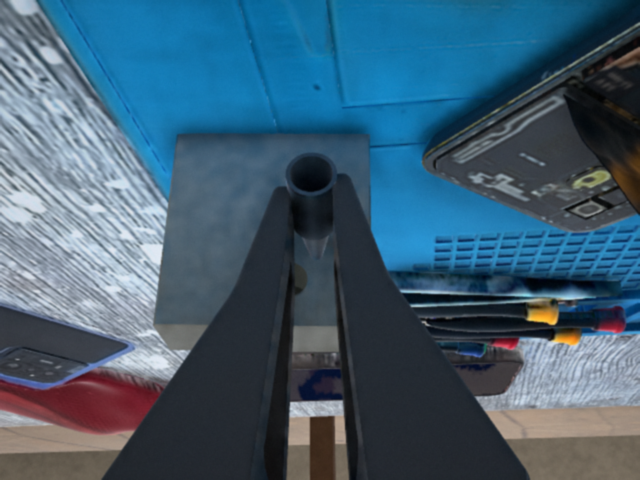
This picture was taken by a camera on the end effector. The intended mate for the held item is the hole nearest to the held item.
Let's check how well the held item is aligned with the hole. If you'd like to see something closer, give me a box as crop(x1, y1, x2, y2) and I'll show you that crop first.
crop(220, 180, 380, 340)
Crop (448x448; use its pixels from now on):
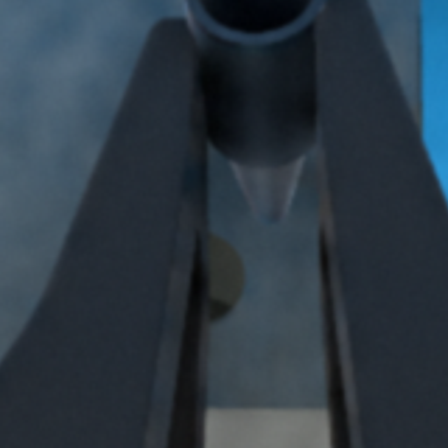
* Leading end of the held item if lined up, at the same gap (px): [187, 258]
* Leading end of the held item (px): [270, 211]

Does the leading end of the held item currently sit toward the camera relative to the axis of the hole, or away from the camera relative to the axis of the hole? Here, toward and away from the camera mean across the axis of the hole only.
Away

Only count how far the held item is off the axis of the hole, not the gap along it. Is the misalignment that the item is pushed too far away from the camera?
Yes
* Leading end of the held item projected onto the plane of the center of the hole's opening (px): [271, 232]
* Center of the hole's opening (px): [190, 278]
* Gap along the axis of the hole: 4.6 mm
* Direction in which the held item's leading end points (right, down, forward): [0.01, 0.43, 0.90]
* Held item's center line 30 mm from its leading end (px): [263, 48]
